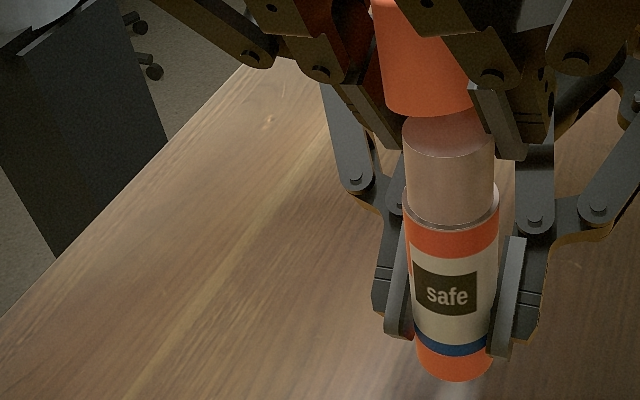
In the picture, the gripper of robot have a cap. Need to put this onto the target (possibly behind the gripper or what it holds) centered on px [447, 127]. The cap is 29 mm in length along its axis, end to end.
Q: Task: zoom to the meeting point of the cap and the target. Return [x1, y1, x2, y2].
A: [300, 0, 520, 220]
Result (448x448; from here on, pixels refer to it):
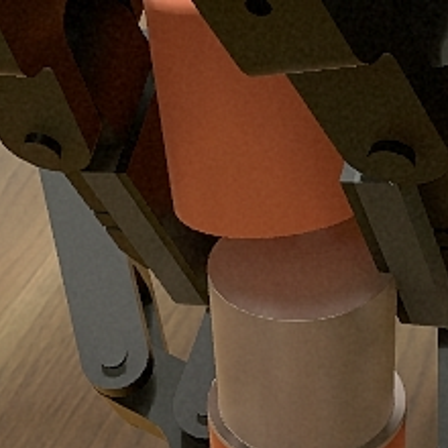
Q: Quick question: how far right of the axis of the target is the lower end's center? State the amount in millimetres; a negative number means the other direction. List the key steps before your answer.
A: Lower end at (279, 192), target at (300, 260)
Gap along the axis ≈ 6.5 mm
Pushed straight on, it lands at (280, 233)
Its miss has a component of 18.9 px left
Scale that way ≈ 7.88 px/mm
Offset = 18.9 / 7.88 = 2.4 mm
Final answer: -2.4
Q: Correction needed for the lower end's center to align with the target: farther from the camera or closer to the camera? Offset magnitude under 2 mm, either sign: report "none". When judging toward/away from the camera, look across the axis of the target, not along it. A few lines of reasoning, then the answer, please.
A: Lower end at (279, 192), target at (300, 260)
Gap along the axis ≈ 6.5 mm
Pushed straight on, it lands at (280, 233)
Its miss has a component of 28.4 px farther from the camera
Scale that way ≈ 4.62 px/mm
Offset = 28.4 / 4.62 = 6.1 mm
Final answer: closer
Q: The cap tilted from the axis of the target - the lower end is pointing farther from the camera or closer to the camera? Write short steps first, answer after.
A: Lower end at (279, 192)
10 mm back along its center line: (270, 117)
If it were straight, that would be at (276, 124)
The difference has a component of 8.2 px farther from the camera
At about 4.29 px/mm, that's 8.2 / 4.29 = 1.9 mm
Its top leans asin(1.9 / 10) = 11° that way, so its lower end points closer to the camera
Final answer: closer
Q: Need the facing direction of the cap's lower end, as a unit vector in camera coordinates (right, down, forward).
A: [0.19, 0.84, 0.50]
